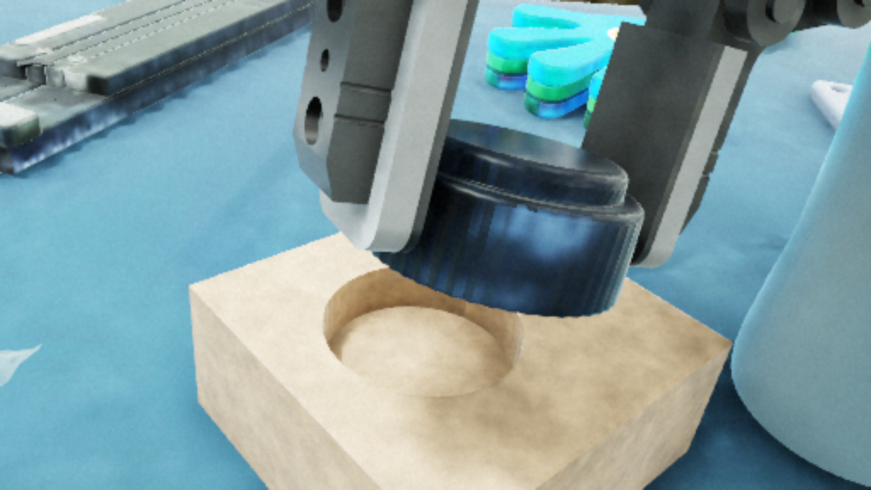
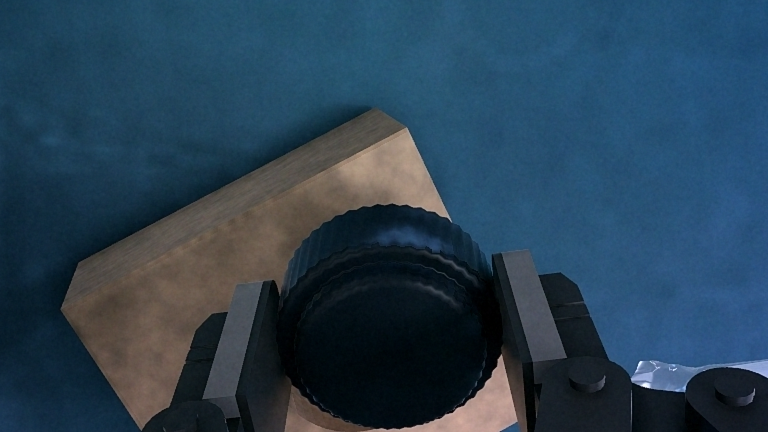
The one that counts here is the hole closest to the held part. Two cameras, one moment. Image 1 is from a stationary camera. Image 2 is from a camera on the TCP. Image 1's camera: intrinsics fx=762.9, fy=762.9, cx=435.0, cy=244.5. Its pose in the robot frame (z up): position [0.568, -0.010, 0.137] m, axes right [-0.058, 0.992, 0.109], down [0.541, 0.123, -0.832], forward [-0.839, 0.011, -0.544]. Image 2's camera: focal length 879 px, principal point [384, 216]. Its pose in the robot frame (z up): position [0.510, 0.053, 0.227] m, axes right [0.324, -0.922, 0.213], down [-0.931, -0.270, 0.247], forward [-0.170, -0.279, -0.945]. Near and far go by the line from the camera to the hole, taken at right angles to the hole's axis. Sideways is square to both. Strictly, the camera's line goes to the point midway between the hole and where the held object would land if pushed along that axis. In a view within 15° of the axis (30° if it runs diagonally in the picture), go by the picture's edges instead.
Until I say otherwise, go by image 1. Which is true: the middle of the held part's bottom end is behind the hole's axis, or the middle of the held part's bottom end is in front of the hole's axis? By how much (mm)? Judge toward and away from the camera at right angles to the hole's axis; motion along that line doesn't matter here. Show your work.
Image 1: leading end at [489, 264], hole at [424, 323]
Image 2: leading end at [388, 296], hole at [360, 350]
Let g be the gap along the axis, d the offset away from image 1's camera, and s the offset to the right in image 1
s ≈ 10.1 mm
In image 1 it looks 10.7 mm out along the axis: 0.78 g + 0.63 d - 0.03 s = 10.7
In image 2 it looks 9.5 mm across the axis (right is positive): -0.71 d - 0.7 s = 9.5
Solving: g = 33.0 mm, d = -23.3 mm
=> in front, 23.3 mm
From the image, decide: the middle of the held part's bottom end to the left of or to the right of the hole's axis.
right
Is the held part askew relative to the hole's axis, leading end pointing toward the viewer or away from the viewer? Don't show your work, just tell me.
toward
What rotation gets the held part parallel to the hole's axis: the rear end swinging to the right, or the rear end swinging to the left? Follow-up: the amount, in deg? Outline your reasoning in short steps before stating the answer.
Leading end at [489, 264]
20 mm back along its center line: [521, 144]
If it were straight, that would be at [509, 153]
The difference has a component of 12.6 px to the right
At about 6.67 px/mm, that's 12.6 / 6.67 = 1.9 mm
Its rear end leans asin(1.9 / 20) = 5° that way, so its leading end points to the left
=> left, 5 deg
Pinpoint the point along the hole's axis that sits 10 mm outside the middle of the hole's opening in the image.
[429, 285]
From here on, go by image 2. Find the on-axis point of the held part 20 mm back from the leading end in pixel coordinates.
[389, 359]
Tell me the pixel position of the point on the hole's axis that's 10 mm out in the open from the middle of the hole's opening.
[368, 367]
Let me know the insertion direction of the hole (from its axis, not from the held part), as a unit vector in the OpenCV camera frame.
[-0.21, -0.25, 0.95]
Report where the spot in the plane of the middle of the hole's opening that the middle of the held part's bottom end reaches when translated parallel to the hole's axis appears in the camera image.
[357, 248]
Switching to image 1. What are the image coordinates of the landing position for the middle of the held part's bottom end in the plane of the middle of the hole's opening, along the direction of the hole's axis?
[463, 410]
